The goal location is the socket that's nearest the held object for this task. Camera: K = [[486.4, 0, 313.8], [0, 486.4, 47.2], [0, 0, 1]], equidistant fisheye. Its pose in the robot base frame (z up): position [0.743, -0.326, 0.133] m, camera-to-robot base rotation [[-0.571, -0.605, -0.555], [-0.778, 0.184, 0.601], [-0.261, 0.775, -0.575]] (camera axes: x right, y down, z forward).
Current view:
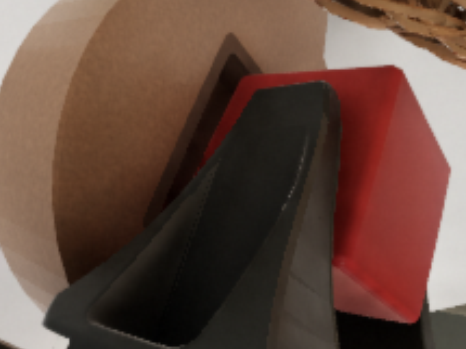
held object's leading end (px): (254, 190)
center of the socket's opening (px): (245, 173)
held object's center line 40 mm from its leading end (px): (379, 200)
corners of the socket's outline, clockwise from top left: (231, 49), (305, 141), (260, 280), (157, 218)
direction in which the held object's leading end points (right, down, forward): [-0.84, 0.09, 0.53]
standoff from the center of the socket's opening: 0.004 m
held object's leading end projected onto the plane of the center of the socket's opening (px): (243, 189)
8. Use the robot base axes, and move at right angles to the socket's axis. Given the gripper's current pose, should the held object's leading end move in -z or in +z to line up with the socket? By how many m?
-z, 0.005 m
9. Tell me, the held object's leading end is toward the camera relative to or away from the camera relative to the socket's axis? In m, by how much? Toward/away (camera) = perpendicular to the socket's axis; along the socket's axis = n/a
0.000 m
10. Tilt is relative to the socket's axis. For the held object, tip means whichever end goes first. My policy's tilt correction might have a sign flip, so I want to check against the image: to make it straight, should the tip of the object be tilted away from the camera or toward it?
The tip should be tilted toward the camera.
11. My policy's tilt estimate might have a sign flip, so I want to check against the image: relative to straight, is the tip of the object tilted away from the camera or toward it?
The tip is tilted away from the camera.
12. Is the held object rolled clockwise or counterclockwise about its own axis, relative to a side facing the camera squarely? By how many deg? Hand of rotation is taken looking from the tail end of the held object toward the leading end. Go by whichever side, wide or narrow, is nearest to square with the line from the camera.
clockwise, 25°
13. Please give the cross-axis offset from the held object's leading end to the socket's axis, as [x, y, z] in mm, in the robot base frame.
[1.7, -0.4, -4.6]
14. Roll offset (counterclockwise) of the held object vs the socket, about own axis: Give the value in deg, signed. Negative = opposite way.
-4
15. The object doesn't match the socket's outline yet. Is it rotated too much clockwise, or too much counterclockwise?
It's rotated too much clockwise.
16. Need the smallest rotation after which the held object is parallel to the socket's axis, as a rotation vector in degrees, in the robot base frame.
[1, 0, -5]
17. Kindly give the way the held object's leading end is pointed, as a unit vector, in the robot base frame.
[0.13, 0.99, -0.01]
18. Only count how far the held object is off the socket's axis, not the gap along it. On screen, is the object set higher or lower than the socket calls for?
lower
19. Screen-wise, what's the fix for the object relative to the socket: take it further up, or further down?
Take it further up on the screen.
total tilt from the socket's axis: 5°
